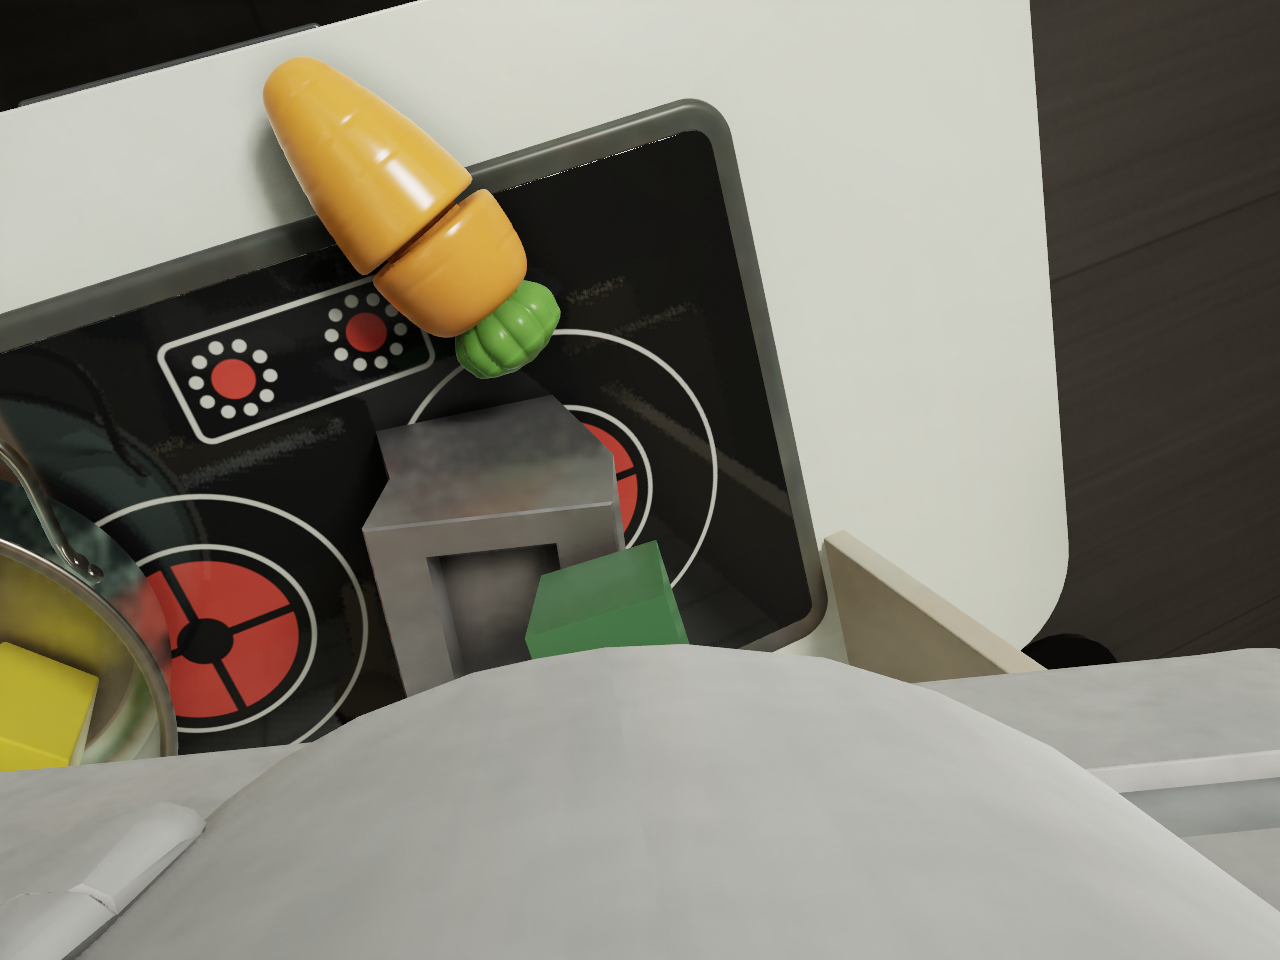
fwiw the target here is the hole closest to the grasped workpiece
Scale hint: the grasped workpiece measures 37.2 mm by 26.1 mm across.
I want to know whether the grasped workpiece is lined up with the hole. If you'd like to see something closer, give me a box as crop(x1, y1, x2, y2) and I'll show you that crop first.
crop(440, 300, 1050, 910)
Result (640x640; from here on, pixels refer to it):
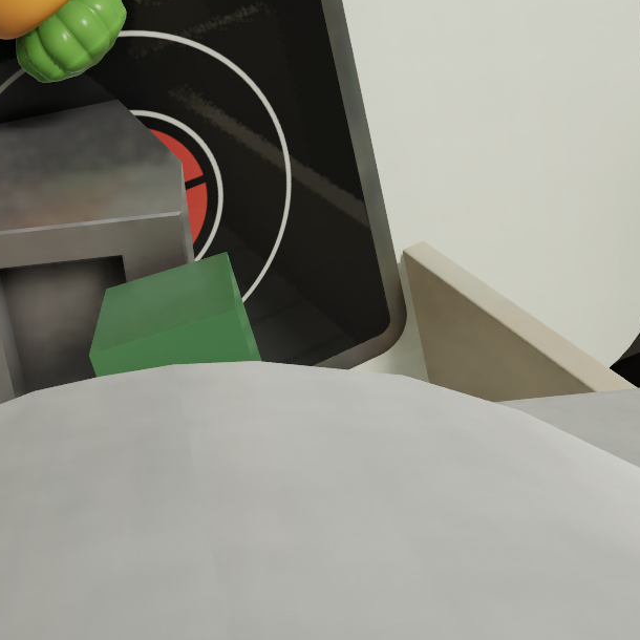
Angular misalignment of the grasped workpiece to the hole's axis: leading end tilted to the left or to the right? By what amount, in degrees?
Right, 1°
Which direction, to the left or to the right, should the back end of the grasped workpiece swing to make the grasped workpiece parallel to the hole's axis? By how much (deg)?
Right, 1°
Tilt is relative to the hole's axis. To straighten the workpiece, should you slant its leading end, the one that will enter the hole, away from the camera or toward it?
toward
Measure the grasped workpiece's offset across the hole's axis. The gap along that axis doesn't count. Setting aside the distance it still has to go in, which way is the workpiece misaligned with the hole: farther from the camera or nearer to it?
Nearer
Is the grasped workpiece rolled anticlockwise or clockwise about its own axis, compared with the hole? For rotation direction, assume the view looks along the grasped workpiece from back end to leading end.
Anticlockwise
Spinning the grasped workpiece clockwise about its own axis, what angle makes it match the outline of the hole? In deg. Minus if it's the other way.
+11
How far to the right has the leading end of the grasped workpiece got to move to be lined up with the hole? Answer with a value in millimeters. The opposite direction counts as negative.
-26.7
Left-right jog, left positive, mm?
26.7 mm
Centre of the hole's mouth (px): (69, 342)
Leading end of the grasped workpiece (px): (193, 351)
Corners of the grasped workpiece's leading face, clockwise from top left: (105, 289), (226, 251), (278, 412), (161, 447)
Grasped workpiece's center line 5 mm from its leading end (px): (193, 360)
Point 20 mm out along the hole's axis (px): (58, 397)
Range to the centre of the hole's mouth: 21.8 cm
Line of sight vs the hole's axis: 34°
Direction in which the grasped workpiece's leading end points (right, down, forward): [-0.03, -0.20, 0.98]
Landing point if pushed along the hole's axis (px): (193, 325)
